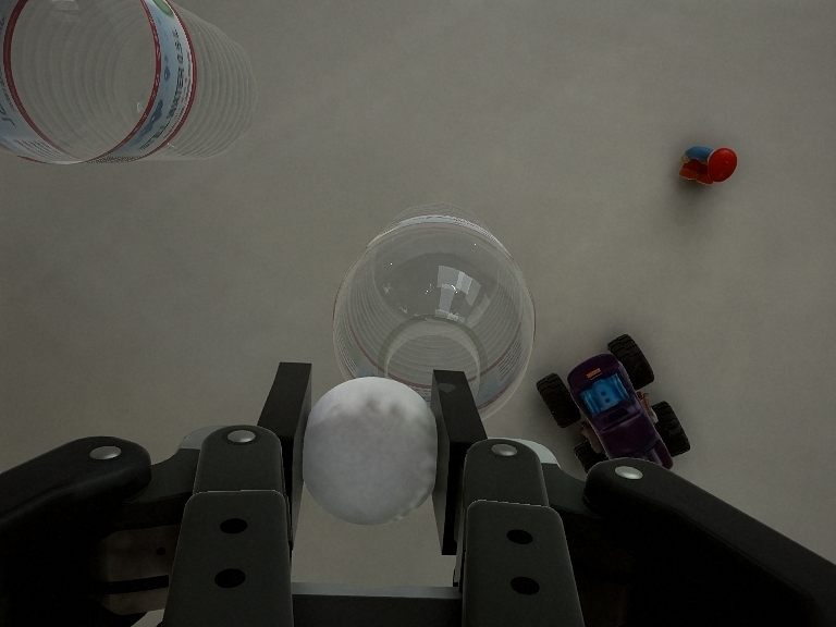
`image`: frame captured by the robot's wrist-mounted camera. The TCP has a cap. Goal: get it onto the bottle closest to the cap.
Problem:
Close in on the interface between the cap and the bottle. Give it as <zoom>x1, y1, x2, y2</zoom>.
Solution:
<zoom>260, 300, 580, 620</zoom>
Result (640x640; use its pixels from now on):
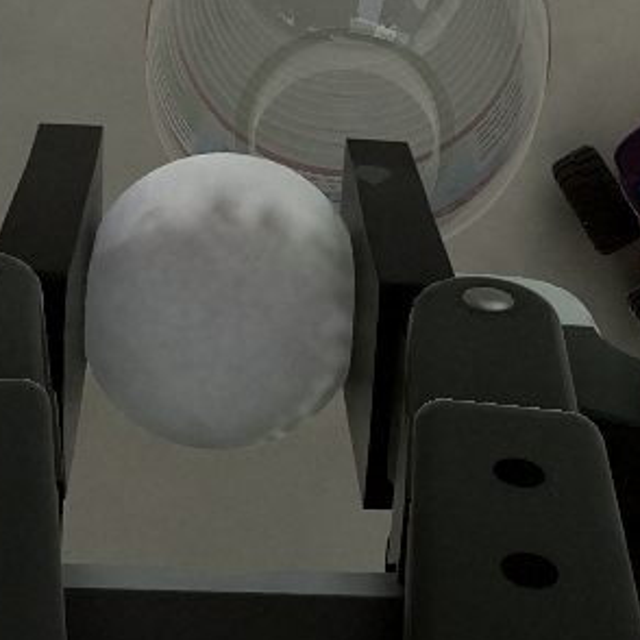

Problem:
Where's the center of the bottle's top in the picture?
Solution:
x=344, y=160

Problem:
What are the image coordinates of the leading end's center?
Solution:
x=222, y=281

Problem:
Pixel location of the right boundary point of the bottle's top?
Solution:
x=439, y=170

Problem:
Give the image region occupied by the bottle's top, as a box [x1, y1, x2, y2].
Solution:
[248, 68, 439, 250]

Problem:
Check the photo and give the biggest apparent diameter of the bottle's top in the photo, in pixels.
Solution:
190 px

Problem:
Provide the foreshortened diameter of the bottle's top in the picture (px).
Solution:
179 px

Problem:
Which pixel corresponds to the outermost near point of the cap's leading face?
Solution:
x=235, y=151

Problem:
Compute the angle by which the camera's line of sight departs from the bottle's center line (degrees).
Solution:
18°

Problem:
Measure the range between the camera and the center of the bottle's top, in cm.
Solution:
16.9 cm

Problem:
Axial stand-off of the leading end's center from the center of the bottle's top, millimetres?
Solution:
21.7 mm

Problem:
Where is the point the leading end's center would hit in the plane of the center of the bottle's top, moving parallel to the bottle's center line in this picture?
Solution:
x=237, y=209

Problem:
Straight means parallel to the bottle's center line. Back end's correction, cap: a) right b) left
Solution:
b

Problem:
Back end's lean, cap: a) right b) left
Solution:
a

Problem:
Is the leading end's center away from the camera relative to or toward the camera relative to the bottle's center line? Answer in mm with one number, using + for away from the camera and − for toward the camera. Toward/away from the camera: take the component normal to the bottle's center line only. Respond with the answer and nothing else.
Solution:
+7.5

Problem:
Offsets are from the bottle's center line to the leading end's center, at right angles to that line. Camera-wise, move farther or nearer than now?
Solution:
Nearer

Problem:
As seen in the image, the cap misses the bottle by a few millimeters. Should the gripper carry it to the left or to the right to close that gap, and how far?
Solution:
To the right, 11.9 mm
